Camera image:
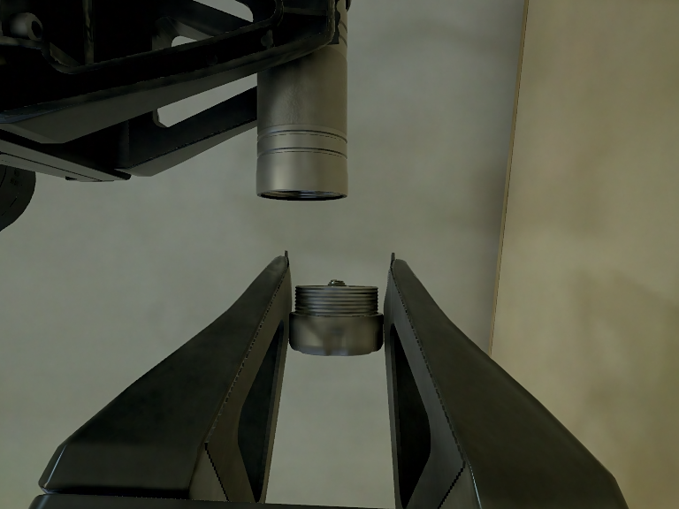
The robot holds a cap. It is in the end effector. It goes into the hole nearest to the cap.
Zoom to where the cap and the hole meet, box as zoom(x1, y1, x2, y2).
zoom(210, 150, 490, 430)
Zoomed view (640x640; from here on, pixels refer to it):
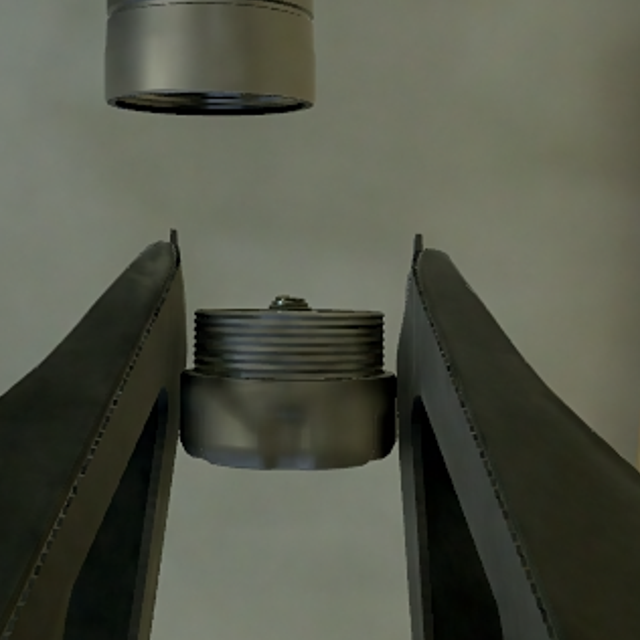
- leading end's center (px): [289, 295]
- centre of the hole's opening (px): [211, 105]
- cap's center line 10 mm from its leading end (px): [288, 376]
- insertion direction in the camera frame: [0.00, -1.00, -0.02]
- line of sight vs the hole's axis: 83 degrees
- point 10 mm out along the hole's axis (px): [211, 184]
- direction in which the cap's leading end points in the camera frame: [0.01, -1.00, 0.06]
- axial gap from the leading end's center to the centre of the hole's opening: 23.9 mm
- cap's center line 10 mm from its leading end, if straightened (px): [289, 375]
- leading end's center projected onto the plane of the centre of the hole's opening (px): [290, 102]
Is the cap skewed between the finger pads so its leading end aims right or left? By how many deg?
1 degree left
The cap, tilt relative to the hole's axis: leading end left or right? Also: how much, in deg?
1 degree right
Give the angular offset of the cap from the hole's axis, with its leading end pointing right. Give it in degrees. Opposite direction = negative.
1
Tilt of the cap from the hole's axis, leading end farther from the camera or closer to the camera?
farther
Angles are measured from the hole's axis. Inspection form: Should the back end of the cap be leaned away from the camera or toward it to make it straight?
The back end should be leaned 5° away from the camera.
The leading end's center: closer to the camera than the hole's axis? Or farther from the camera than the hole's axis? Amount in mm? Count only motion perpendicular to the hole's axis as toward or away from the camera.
3.6 mm closer
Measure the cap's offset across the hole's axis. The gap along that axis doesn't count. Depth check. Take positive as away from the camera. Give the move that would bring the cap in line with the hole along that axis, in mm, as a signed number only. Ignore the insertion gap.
+3.6
